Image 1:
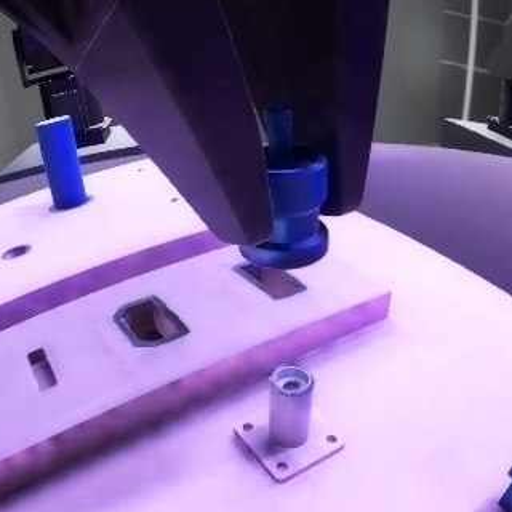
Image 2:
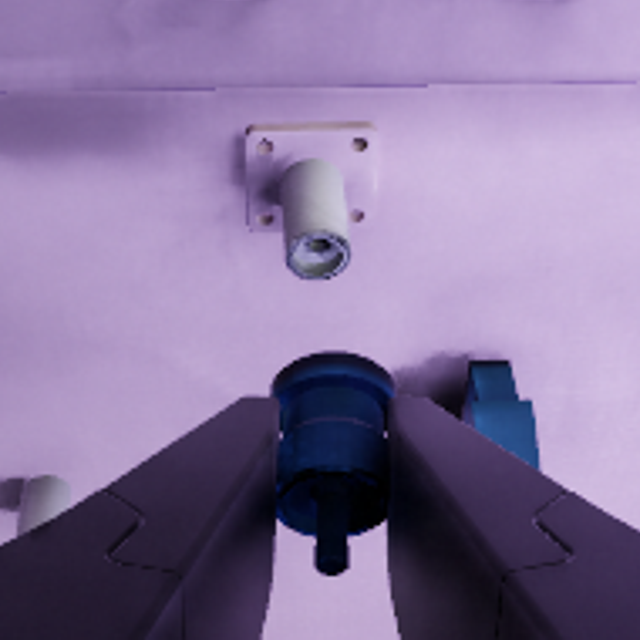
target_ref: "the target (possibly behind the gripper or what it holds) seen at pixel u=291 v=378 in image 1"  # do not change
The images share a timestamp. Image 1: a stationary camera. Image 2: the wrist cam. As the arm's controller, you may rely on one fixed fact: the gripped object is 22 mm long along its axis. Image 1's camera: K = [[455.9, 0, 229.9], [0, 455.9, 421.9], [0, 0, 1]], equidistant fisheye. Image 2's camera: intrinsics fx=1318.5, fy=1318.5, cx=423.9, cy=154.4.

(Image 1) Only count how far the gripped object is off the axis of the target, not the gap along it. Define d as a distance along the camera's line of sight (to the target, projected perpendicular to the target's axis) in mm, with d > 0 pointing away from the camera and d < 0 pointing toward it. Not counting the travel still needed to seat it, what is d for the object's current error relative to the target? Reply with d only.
2.7
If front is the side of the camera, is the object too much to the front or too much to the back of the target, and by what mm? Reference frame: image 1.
Too much to the back, 2.7 mm.
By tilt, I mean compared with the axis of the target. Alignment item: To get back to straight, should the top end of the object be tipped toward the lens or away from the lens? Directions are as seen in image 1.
The top end should be tipped 5° away from the lens.
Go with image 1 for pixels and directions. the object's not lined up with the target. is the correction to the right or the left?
to the right
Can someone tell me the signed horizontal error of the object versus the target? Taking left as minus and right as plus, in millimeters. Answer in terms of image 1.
-1.9 mm
